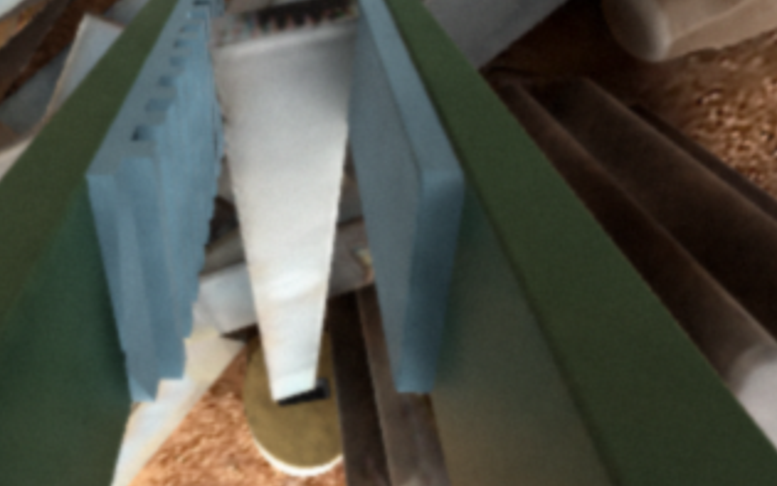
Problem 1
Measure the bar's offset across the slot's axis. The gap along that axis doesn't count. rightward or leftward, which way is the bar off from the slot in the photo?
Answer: leftward
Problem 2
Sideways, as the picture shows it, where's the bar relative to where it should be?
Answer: Too far left
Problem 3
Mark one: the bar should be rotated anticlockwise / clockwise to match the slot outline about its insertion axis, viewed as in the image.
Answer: clockwise
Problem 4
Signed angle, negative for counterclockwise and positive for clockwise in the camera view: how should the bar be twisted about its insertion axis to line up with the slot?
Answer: 7°
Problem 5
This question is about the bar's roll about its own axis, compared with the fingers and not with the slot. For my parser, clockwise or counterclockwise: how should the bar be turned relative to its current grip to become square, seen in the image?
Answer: clockwise
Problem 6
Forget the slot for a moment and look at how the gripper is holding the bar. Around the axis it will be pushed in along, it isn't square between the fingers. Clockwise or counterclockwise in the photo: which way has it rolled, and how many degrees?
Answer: counterclockwise, 15 degrees
